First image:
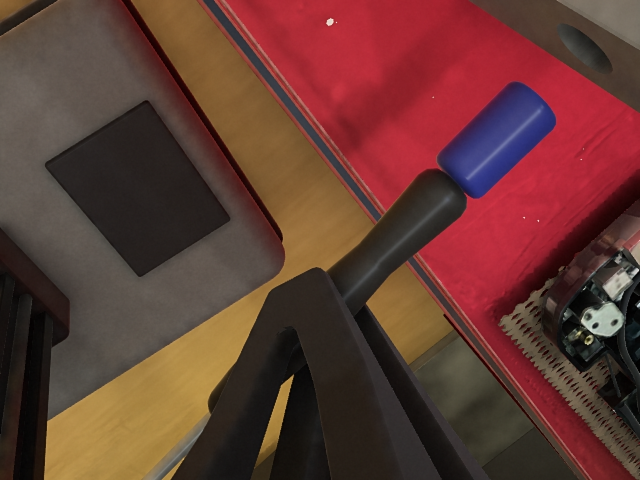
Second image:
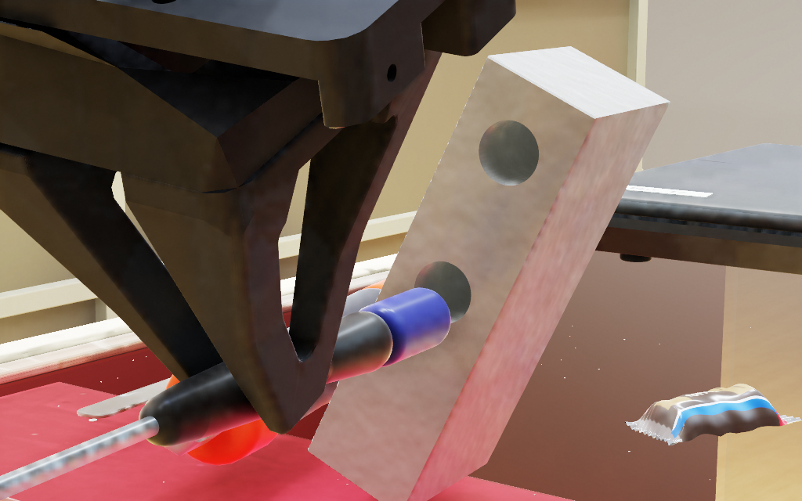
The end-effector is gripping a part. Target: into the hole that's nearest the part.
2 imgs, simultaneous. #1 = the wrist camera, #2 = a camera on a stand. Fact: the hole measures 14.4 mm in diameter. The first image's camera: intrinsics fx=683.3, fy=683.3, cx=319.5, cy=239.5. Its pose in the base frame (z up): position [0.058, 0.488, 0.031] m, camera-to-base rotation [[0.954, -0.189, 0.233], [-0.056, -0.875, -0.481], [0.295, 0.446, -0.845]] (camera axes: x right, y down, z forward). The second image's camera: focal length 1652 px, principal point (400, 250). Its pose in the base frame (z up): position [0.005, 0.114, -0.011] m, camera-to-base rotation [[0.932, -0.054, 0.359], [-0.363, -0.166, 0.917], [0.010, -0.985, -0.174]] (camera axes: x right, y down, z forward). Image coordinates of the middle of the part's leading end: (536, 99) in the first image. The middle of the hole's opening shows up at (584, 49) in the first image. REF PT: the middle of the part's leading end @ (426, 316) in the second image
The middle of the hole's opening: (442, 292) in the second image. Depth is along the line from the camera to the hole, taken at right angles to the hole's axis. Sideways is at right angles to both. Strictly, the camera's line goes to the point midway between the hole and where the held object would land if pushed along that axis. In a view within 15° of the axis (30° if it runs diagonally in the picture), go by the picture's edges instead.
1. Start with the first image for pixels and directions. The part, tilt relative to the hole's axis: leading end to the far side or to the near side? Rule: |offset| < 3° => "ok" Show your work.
If it were straight, the part would be seen about 78° from end-on
It's seen about 78° from end-on
Its back end leans 78 - 78 = 0°
Answer: ok
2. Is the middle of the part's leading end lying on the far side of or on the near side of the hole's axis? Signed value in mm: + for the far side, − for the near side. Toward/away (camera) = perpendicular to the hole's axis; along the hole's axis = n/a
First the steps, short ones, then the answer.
The first image: leading end at (536, 99), hole at (584, 49)
The second image: leading end at (426, 316), hole at (442, 292)
Let g be the gap along the axis, d the offset away from the first image's camera, and s the offset to the right in the first image
s ≈ 0.2 mm
In the first image it looks 13.1 mm out along the axis: 0.96 g + 0.29 d = 13.1
In the second image it looks 3.6 mm across the axis (down is positive): 0.98 d - 0.2 s = 3.6
Solving: g = 12.5 mm, d = 3.7 mm
Answer: 3.7
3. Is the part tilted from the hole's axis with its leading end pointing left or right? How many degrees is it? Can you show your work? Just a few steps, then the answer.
Leading end at (536, 99)
50 mm back along its center line: (367, 267)
If it were straight, that would be at (370, 270)
The difference has a component of 3.6 px left
At about 4.59 px/mm, that's 3.6 / 4.59 = 0.8 mm
Its back end leans asin(0.8 / 50) = 1° that way, so its leading end points right
Answer: Right, 1°
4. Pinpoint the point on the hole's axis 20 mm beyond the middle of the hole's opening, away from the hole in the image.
(512, 123)
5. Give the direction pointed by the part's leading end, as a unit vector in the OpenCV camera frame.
[0.69, -0.71, -0.14]
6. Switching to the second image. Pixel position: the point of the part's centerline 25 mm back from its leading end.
(370, 339)
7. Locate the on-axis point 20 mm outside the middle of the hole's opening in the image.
(401, 308)
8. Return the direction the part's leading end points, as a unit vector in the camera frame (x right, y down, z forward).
[0.48, -0.15, 0.86]
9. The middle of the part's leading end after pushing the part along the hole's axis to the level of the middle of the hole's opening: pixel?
(451, 306)
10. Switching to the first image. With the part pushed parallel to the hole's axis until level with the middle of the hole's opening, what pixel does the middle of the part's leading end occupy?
(580, 54)
